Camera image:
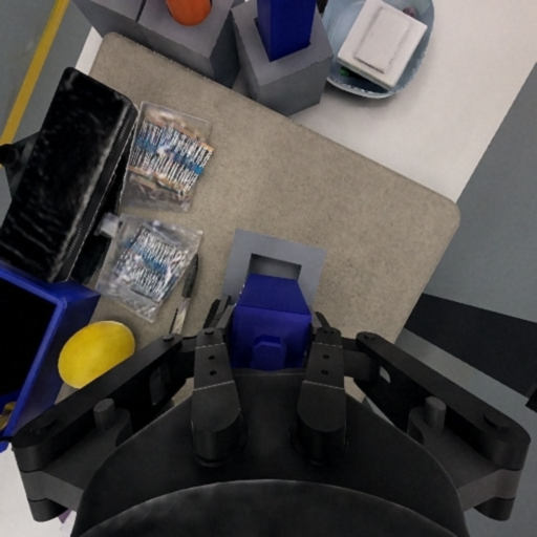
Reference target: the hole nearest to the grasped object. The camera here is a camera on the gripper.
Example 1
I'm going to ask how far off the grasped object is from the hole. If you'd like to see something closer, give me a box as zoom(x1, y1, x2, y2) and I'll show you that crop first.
zoom(200, 230, 360, 390)
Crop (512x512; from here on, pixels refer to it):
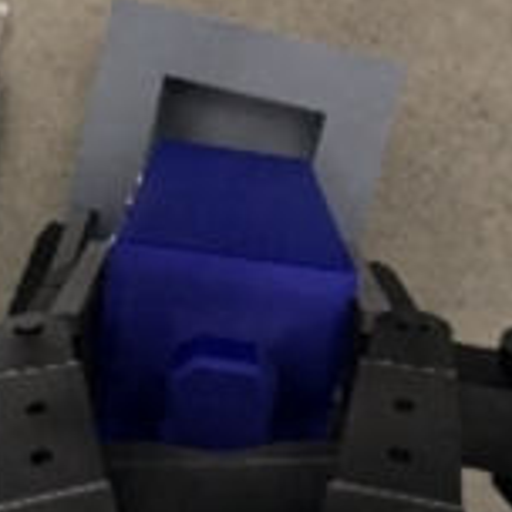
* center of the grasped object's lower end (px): [223, 220]
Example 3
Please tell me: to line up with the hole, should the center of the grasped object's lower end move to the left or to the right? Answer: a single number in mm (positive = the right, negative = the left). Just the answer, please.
0.7
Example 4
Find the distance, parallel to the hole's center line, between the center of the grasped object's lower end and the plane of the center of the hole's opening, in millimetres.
Unclear from nearly end-on: about 0 to 9 mm. A side view would settle it.
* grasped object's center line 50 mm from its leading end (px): [220, 298]
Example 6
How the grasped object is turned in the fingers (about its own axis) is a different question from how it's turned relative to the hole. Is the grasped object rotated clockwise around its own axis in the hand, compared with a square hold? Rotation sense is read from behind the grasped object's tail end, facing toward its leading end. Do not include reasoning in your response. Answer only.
yes
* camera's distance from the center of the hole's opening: 20.6 cm
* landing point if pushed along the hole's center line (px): [223, 217]
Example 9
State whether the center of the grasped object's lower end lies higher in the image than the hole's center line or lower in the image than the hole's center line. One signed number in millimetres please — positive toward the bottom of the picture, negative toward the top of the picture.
13.2
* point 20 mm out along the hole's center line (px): [224, 184]
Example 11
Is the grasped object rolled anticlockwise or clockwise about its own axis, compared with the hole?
anticlockwise
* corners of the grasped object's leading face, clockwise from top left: [157, 136], [311, 159], [285, 300], [138, 279]
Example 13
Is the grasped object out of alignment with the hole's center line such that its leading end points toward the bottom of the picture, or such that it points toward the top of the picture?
up
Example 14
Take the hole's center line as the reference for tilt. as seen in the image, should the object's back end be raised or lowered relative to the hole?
it should be raised.
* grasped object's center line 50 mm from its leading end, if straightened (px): [219, 268]
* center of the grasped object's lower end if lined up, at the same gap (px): [225, 176]
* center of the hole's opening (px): [225, 173]
